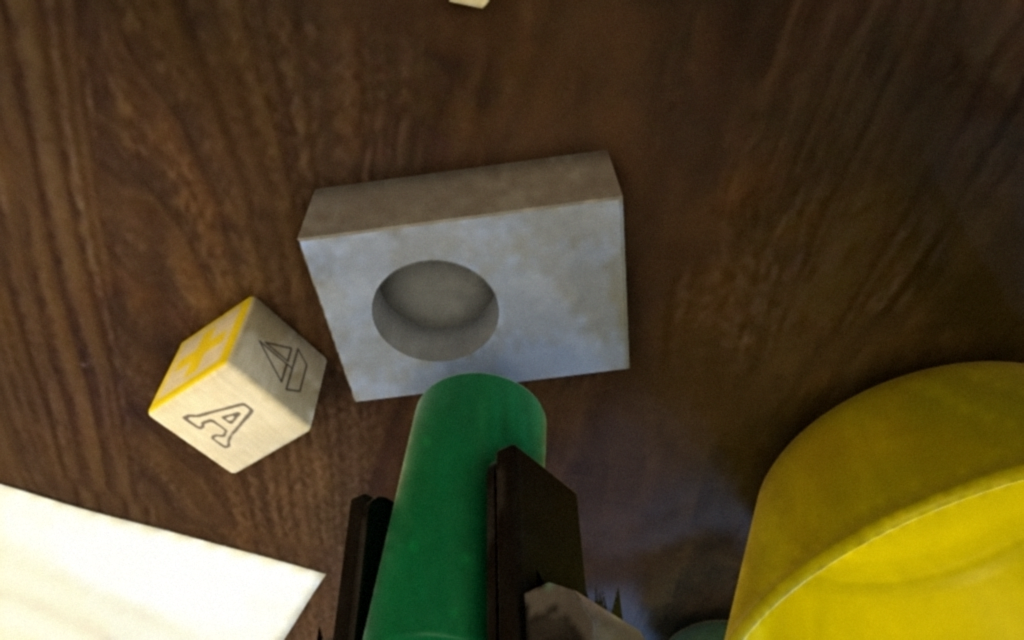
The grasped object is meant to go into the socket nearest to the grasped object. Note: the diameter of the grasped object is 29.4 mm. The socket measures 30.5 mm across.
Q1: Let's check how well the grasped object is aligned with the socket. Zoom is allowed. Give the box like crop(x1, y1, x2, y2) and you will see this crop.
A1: crop(280, 40, 880, 640)
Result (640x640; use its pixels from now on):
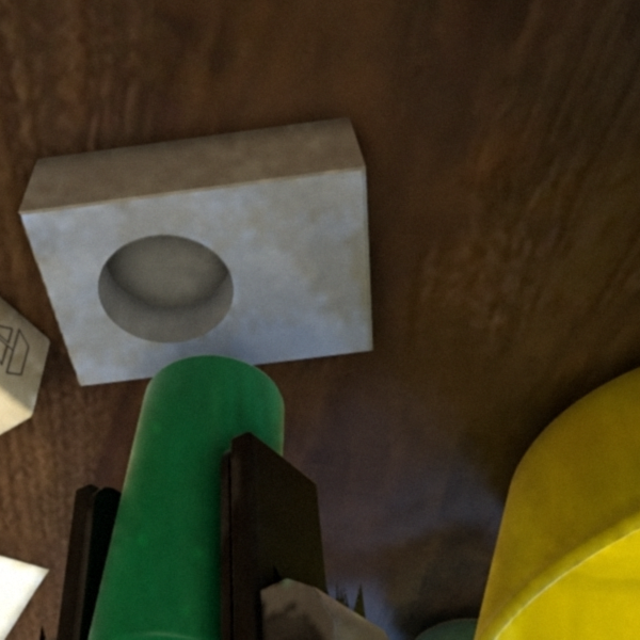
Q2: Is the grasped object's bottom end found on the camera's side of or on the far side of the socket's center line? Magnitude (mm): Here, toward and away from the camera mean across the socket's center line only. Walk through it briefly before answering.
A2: Leading end at x=214, y=404, socket at x=166, y=291
Gap along the axis ≈ 24.9 mm
Pushed straight in, it lands at x=213, y=328
Its miss has a component of 35.5 px away from the camera
Scale that way ≈ 3.4 px/mm
Offset = 35.5 / 3.4 = 10.4 mm
Answer: far side, 10.4 mm
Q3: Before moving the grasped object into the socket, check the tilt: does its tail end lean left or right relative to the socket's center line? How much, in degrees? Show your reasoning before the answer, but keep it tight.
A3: Leading end at x=214, y=404
50 mm back along its center line: x=184, y=629
If it were straight, that would be at x=217, y=627
The difference has a component of 32.3 px left
At about 6.24 px/mm, that's 32.3 / 6.24 = 5.2 mm
Its tail end leans asin(5.2 / 50) = 6° that way, so its leading end points right
Answer: left, 6 degrees
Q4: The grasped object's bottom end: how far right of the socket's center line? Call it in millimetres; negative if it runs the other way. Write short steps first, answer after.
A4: Leading end at x=214, y=404, socket at x=166, y=291
Gap along the axis ≈ 24.9 mm
Pushed straight in, it lands at x=213, y=328
Its miss has a component of 48.4 px right
Scale that way ≈ 4.35 px/mm
Offset = 48.4 / 4.35 = 11.1 mm
Answer: 11.1
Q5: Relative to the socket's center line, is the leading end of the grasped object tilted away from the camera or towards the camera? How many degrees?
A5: towards, 1 degree
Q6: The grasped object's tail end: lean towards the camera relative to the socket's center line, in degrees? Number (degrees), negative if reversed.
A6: -1
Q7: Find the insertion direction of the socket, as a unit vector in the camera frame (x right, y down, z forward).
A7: [-0.04, -0.61, 0.79]
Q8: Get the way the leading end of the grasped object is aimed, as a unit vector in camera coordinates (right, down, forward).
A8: [0.06, -0.62, 0.78]
